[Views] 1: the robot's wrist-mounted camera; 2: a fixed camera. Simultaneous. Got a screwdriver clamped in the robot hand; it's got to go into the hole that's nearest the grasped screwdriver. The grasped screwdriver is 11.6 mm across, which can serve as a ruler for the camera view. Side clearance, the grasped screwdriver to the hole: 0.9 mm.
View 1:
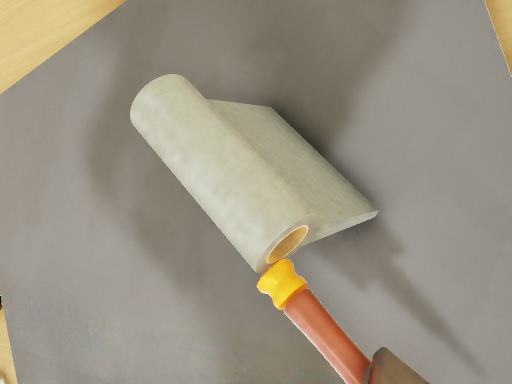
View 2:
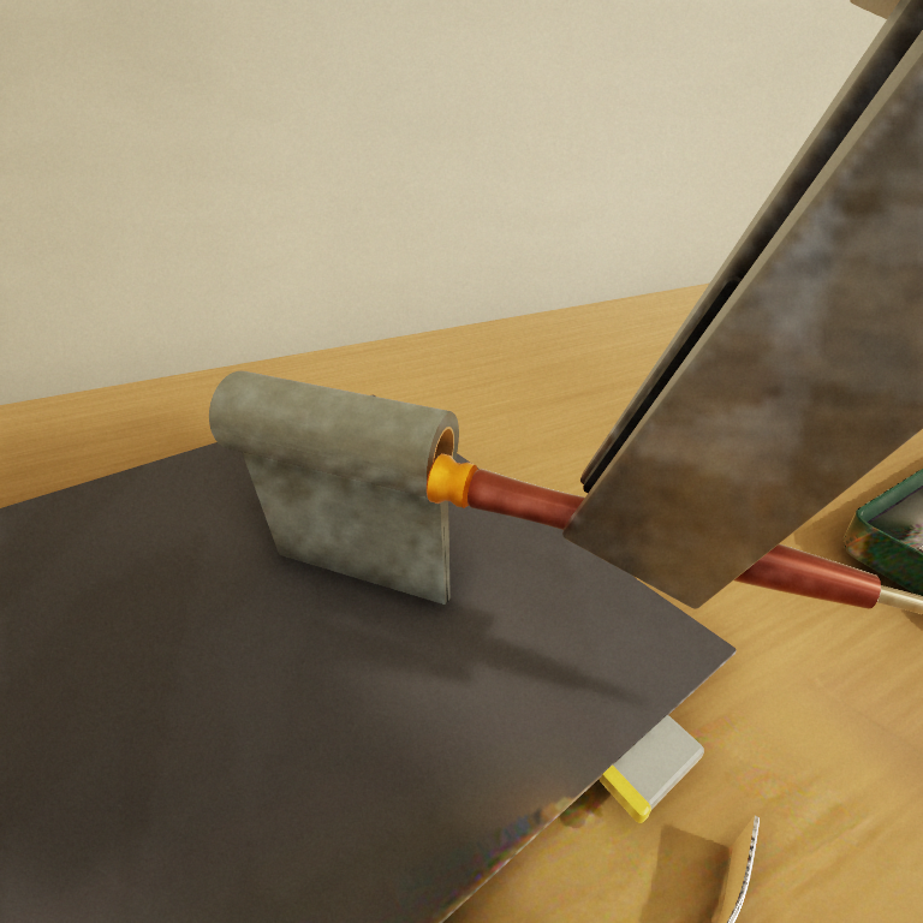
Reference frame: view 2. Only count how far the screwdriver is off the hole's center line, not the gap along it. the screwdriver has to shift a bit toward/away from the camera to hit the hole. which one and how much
away, 7 mm
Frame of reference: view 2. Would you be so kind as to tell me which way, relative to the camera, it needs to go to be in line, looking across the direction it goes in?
Away from the camera
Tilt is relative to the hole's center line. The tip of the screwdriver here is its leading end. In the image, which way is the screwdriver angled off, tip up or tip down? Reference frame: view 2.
Tip up
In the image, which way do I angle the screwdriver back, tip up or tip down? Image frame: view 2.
Tip down
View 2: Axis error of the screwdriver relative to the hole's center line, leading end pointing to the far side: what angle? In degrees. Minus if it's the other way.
-1
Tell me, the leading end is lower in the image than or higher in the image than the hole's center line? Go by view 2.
lower
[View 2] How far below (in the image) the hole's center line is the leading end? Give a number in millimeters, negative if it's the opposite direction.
6
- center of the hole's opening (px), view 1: (287, 244)
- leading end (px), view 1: (271, 271)
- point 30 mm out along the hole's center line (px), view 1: (368, 335)
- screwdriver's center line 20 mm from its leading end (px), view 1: (322, 329)
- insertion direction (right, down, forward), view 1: [-0.62, -0.68, 0.40]
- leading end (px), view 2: (434, 477)
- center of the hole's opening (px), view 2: (443, 455)
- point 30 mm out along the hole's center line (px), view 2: (563, 481)
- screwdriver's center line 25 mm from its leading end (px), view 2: (538, 504)
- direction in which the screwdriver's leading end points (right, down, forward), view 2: [-0.93, -0.23, 0.27]
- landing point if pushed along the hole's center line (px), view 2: (429, 475)
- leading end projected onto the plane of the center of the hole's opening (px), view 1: (268, 267)
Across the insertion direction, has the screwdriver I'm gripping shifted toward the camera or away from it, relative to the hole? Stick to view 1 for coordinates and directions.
It has shifted away from the camera.
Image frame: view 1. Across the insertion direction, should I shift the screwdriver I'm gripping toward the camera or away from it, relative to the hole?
I should shift it toward the camera.
